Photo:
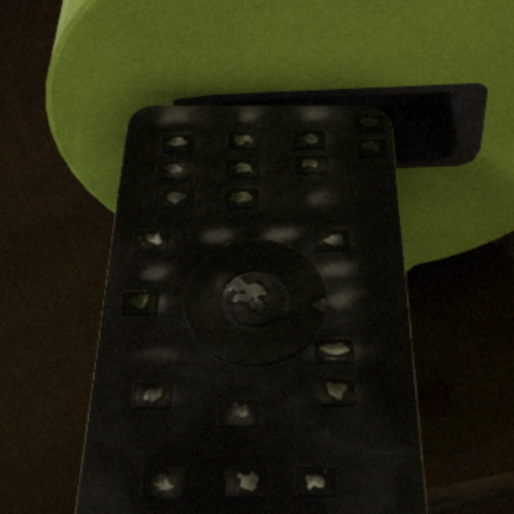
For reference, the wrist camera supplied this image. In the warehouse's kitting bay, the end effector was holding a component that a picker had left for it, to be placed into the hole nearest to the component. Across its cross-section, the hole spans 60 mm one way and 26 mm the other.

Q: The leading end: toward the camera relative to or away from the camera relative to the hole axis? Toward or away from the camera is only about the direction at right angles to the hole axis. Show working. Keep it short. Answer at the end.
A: Leading end at (260, 134), hole at (330, 132)
Gap along the axis ≈ 4.1 mm
Pushed straight in, it lands at (261, 120)
Its miss has a component of 11.4 px toward the camera
Scale that way ≈ 2.67 px/mm
Offset = 11.4 / 2.67 = 4.3 mm
Final answer: toward
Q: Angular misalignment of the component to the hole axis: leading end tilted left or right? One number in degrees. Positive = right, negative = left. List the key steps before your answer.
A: Leading end at (260, 134)
50 mm back along its center line: (256, 330)
If it were straight, that would be at (255, 332)
The difference has a component of 1.8 px right
At about 5.05 px/mm, that's 1.8 / 5.05 = 0.4 mm
Its back end leans asin(0.4 / 50) = 0° that way
Final answer: 0
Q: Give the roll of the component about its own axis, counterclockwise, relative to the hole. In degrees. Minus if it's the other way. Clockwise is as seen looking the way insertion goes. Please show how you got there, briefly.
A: Across its leading end, its midline runs from (143, 134) to (378, 134)
Matched to the hole, that would run from (144, 140) to (378, 129)
So it's rolled about 4° clockwise
Final answer: -4
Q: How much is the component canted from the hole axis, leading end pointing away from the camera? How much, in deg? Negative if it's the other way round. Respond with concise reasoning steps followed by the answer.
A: If it were straight, the component would be seen about 52° from end-on
It's seen about 51° from end-on
Its back end leans 52 - 51 = 1° toward the camera, so its leading end points away from the camera
Final answer: 1
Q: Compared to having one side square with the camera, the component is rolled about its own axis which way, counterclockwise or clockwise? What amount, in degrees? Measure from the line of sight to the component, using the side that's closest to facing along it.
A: counterclockwise, 2°
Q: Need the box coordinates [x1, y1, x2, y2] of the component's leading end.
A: [138, 102, 381, 164]
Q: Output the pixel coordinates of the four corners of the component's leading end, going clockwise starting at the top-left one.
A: (138, 102), (381, 103), (374, 164), (148, 164)
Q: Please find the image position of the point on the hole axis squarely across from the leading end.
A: (331, 146)
